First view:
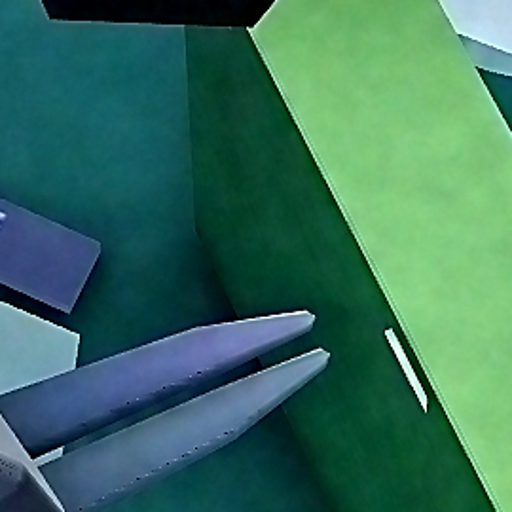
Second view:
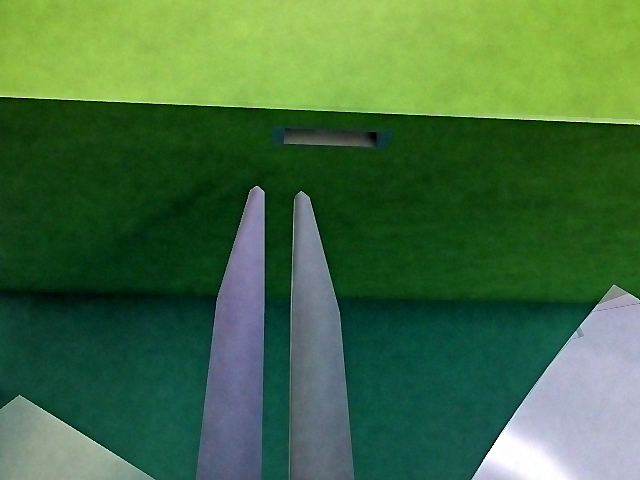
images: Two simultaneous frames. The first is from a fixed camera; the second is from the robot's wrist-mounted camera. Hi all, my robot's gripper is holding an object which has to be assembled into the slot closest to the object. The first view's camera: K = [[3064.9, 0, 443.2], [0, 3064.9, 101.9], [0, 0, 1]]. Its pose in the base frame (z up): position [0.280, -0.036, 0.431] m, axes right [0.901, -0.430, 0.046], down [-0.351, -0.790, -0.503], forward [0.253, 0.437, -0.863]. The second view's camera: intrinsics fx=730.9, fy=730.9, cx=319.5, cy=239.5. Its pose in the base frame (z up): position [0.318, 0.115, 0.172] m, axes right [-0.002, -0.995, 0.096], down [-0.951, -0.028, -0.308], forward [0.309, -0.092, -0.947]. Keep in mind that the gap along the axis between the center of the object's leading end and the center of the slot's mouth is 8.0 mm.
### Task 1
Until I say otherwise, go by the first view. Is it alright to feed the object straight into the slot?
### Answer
Not yet. Tilt the object's back end 3 degrees toward the camera, pivoting on its leading end. Shift the object 7.2 mm down in the image. Then guide it straight in.
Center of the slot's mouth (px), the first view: [405, 364]
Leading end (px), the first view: [324, 334]
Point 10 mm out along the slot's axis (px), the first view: [331, 394]
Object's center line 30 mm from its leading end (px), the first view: [99, 433]
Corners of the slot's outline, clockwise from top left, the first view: [385, 315], [427, 398], [425, 413], [384, 331]
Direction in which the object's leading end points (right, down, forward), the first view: [0.90, -0.39, 0.20]
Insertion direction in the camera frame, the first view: [0.90, -0.35, 0.25]
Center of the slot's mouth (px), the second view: [332, 138]
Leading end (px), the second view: [278, 187]
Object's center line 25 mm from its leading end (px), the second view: [275, 399]
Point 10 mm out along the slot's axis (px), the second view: [332, 211]
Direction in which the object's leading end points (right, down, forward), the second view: [0.00, -0.97, 0.25]
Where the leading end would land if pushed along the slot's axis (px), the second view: [279, 127]
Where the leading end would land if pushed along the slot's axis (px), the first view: [382, 310]
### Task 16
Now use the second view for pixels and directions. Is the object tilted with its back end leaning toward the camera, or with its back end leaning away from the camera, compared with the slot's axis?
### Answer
Away
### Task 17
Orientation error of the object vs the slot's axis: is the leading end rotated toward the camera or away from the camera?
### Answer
Toward
